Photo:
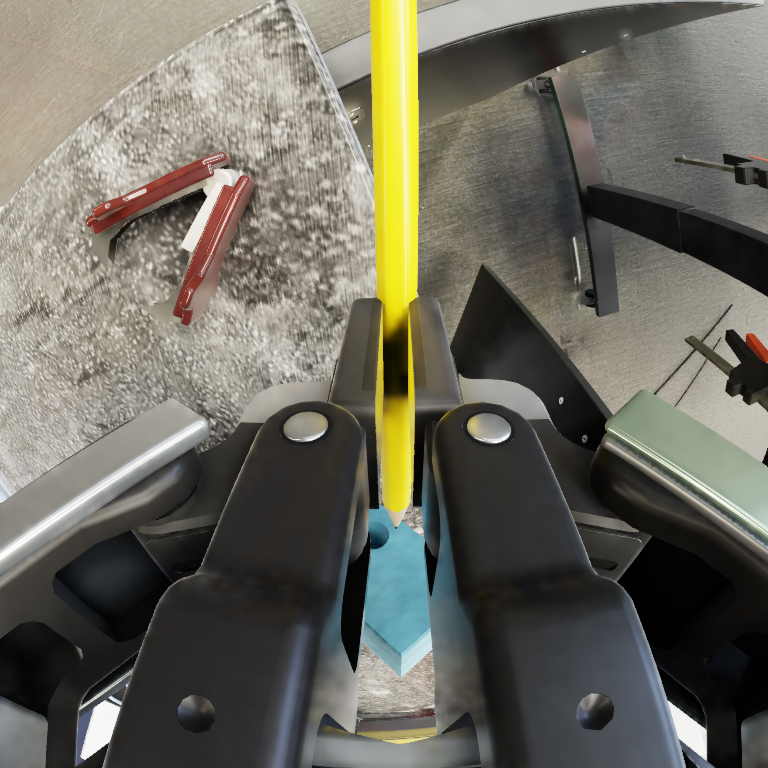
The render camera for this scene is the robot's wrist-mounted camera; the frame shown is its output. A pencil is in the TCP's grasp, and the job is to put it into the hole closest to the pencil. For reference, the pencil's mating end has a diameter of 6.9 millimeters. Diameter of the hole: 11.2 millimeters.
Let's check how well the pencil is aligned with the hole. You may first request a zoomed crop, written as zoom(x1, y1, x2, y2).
zoom(340, 470, 460, 590)
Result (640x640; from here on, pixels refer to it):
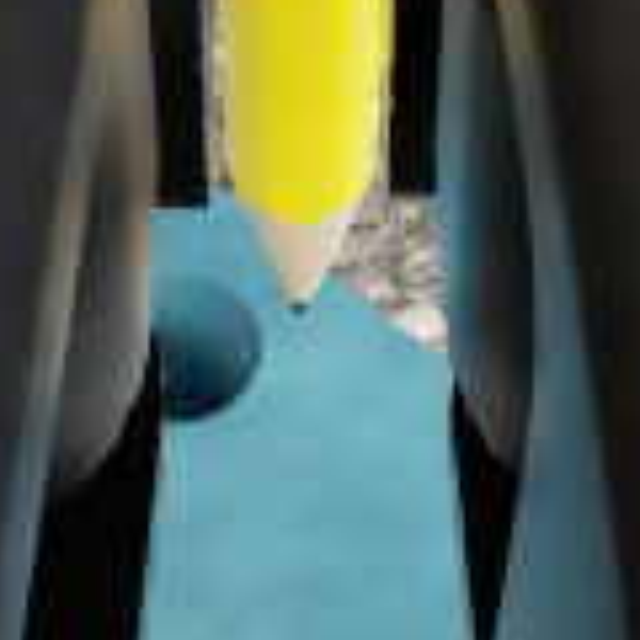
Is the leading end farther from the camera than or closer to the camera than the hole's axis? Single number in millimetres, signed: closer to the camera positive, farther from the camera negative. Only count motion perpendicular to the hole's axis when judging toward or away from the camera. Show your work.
Leading end at [299, 313], hole at [168, 347]
Gap along the axis ≈ 0.5 mm
Pushed straight in, it lands at [299, 318]
Its miss has a component of 23.1 px farther from the camera
Scale that way ≈ 13.31 px/mm
Offset = 23.1 / 13.31 = 1.7 mm
So: -1.7
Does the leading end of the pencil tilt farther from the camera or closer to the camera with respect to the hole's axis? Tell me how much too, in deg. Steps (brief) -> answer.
Leading end at [299, 313]
20 mm back along its center line: [301, 94]
If it were straight, that would be at [297, 88]
The difference has a component of 6.4 px closer to the camera
At about 13.78 px/mm, that's 6.4 / 13.78 = 0.5 mm
Its rear end leans asin(0.5 / 20) = 1° that way, so its leading end points farther from the camera
So: 1° farther
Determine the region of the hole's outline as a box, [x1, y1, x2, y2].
[74, 274, 263, 424]
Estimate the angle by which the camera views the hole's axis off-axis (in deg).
36
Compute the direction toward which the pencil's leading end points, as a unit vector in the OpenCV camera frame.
[0.02, 0.83, 0.55]
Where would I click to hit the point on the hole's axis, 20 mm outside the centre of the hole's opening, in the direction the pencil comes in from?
[150, 124]
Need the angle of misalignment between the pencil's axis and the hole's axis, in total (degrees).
1
